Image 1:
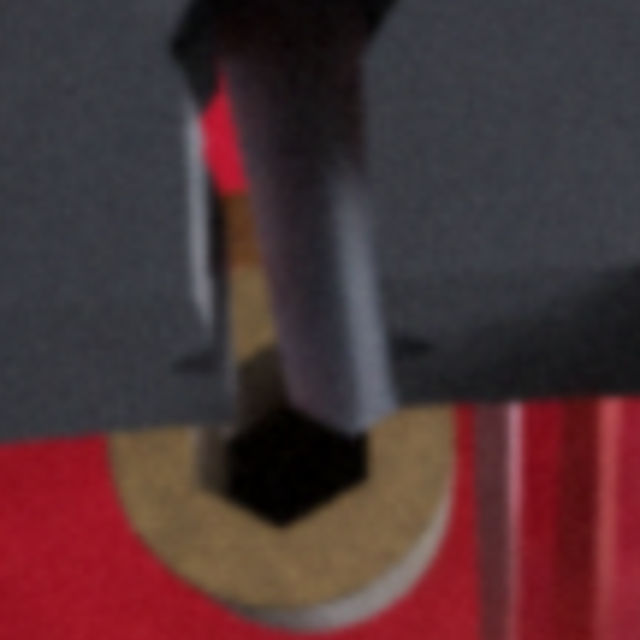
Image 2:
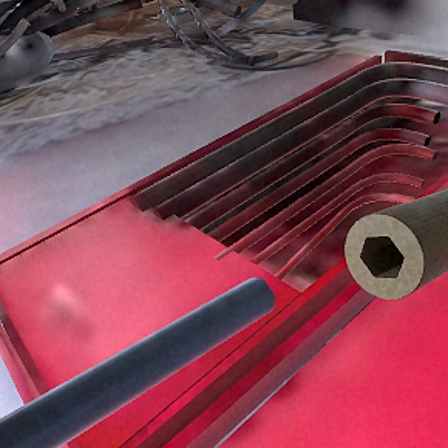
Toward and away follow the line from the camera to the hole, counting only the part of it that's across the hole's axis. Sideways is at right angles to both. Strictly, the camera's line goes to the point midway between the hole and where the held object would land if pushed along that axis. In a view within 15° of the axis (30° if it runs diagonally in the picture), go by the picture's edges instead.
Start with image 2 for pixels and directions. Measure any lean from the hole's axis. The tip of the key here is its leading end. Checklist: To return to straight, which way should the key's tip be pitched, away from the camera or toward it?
The tip should be pitched 6.5° away from the camera.
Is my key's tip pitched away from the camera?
No.
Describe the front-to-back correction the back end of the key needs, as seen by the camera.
Leaning toward the camera
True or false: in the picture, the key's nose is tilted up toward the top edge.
True
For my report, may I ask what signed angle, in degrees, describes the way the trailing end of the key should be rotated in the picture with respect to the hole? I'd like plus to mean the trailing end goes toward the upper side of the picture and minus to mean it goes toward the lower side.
+7.3°
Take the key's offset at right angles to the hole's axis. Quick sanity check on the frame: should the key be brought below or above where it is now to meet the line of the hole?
Below
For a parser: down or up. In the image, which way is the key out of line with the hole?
up
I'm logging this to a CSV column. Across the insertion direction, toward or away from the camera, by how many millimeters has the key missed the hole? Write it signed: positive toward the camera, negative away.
-3
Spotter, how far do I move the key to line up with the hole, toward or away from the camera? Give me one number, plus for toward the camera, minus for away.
+3 mm
